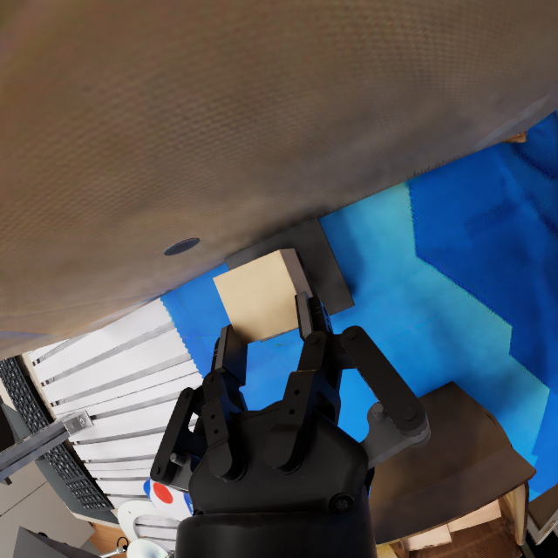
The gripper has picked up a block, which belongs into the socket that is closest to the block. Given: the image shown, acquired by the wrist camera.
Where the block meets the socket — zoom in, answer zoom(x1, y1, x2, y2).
zoom(210, 190, 380, 360)
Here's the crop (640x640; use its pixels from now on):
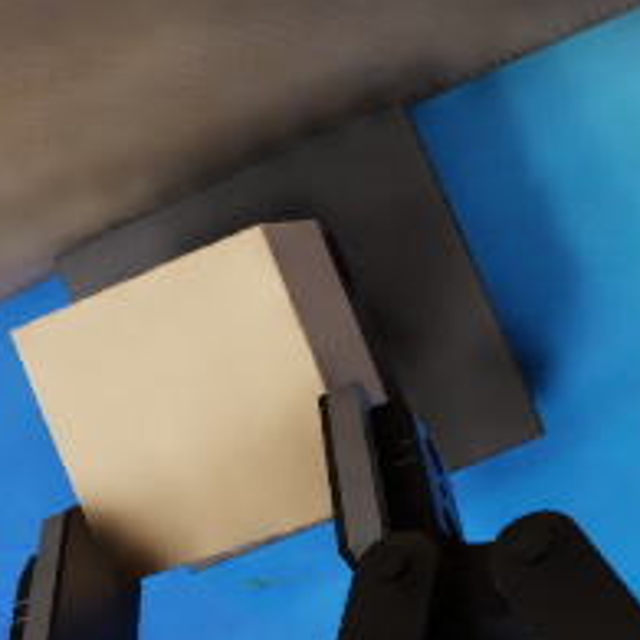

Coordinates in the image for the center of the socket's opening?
(274, 377)

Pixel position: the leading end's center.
(253, 371)

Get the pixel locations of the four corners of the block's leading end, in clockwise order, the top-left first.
(109, 305), (315, 219), (403, 440), (194, 513)

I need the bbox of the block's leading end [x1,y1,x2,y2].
[109, 219, 403, 513]

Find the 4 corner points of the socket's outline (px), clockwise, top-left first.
(133, 318), (332, 230), (420, 436), (219, 516)

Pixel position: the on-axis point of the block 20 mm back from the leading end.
(228, 387)

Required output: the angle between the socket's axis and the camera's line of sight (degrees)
11

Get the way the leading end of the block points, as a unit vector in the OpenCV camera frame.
[0.23, -0.12, 0.97]

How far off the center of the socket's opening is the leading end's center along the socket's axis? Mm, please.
Hard to tell when looking along the axis: about 12 to 38 mm. A look from the side would help.

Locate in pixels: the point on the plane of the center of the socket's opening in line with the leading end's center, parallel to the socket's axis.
(267, 362)

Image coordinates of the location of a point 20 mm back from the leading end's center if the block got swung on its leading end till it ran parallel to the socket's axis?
(234, 382)

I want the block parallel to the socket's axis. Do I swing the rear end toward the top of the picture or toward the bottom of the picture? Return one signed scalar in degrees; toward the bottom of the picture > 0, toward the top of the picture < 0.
-2

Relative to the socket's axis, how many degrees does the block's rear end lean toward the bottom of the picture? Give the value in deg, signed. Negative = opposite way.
2

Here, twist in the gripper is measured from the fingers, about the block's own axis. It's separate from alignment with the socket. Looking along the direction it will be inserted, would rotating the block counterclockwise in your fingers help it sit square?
Yes

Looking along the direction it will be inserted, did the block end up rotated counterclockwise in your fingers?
No

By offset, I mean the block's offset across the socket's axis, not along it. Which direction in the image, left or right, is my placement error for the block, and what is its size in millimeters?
Left, 2 mm

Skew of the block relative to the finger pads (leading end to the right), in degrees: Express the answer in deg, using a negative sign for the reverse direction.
1

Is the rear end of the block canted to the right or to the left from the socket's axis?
Left

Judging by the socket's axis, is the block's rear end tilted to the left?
Yes

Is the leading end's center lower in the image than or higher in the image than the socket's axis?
Higher

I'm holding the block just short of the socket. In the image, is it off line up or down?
up

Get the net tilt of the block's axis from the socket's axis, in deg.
4
